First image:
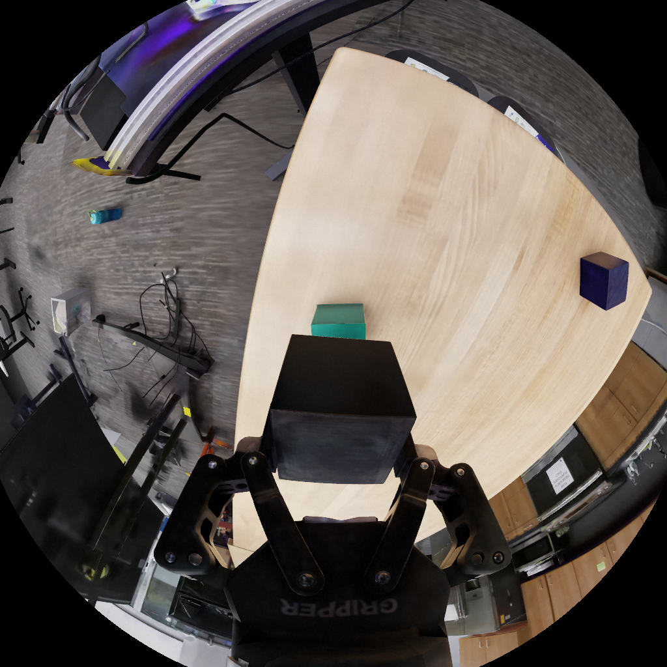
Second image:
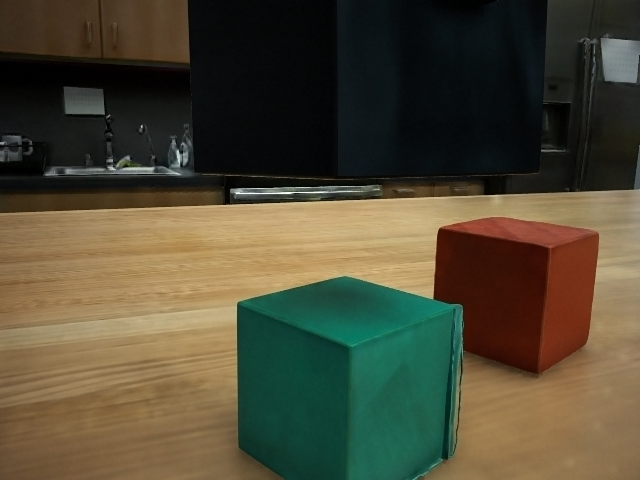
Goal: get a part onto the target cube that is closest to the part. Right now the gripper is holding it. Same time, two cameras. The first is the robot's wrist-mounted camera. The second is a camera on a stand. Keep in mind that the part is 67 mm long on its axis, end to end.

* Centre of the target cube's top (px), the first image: (339, 348)
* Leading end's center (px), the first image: (336, 376)
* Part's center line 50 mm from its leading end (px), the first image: (337, 431)
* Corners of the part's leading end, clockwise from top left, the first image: (291, 333), (391, 341), (373, 410), (291, 405)
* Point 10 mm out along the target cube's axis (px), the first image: (338, 355)
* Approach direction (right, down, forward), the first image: [0.07, -0.46, 0.88]
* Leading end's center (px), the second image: (358, 174)
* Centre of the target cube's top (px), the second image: (349, 302)
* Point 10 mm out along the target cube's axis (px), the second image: (350, 267)
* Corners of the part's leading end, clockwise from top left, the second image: (193, 174), (372, 170), (541, 174), (334, 180)
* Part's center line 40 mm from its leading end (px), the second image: (359, 19)
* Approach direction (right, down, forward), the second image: [-0.02, 0.98, 0.20]
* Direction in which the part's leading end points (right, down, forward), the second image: [0.01, 0.99, 0.14]
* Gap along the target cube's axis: 35.5 mm
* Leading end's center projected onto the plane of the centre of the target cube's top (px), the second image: (354, 301)
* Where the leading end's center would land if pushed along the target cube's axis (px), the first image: (339, 351)
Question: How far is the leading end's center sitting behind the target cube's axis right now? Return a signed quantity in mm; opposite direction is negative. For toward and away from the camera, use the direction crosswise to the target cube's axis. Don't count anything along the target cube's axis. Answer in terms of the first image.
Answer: +2.4
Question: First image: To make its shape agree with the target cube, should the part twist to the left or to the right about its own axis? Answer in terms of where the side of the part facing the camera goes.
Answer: Left
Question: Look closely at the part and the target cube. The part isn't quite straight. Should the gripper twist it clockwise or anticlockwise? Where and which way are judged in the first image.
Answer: anticlockwise
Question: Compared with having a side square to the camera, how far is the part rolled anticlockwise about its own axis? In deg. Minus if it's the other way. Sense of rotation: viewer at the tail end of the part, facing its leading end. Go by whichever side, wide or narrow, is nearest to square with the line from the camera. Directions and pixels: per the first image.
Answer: -6.1
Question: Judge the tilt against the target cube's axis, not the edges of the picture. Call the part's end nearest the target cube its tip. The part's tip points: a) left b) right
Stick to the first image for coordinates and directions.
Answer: a
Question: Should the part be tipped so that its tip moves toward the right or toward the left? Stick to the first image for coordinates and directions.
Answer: Its tip should move toward the right.
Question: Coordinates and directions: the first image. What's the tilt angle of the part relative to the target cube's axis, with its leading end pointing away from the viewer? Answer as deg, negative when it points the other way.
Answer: -1.1
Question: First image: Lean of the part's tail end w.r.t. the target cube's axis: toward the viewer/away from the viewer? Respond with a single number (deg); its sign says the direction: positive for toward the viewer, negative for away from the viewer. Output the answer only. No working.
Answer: -1.1
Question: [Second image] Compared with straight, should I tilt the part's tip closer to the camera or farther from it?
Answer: Farther from the camera.
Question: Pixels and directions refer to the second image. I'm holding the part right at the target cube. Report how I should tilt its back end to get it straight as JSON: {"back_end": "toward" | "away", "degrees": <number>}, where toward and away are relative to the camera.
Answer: {"back_end": "toward", "degrees": 3.6}
